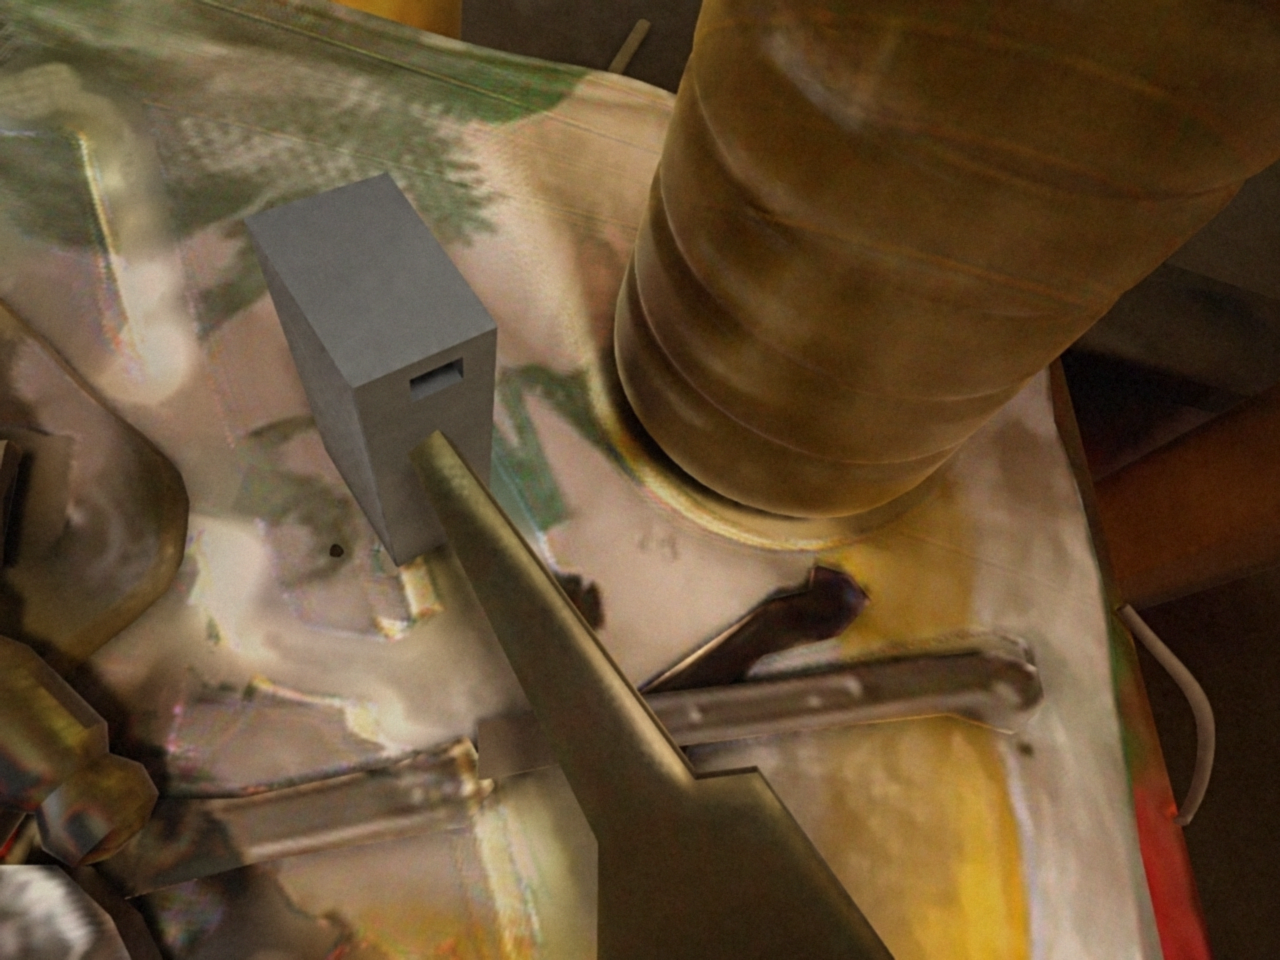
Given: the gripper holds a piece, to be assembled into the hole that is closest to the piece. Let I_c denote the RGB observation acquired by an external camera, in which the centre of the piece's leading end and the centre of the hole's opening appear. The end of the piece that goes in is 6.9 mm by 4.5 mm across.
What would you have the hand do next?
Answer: Twist the piece 23.6° clockwise, as seen from its rear end. Move the piece 5 mm right and 8 mm farther from the camera. Then guide it straight in.
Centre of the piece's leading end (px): [429, 445]
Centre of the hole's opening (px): [437, 379]
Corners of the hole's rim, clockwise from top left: [409, 380], [463, 356], [463, 379], [412, 402]
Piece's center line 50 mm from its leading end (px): [654, 812]
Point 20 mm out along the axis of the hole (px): [514, 493]
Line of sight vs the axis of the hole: 60.4°
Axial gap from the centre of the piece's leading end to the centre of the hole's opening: 11 mm
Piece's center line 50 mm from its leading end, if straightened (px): [664, 805]
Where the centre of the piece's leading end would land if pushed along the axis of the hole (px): [384, 376]
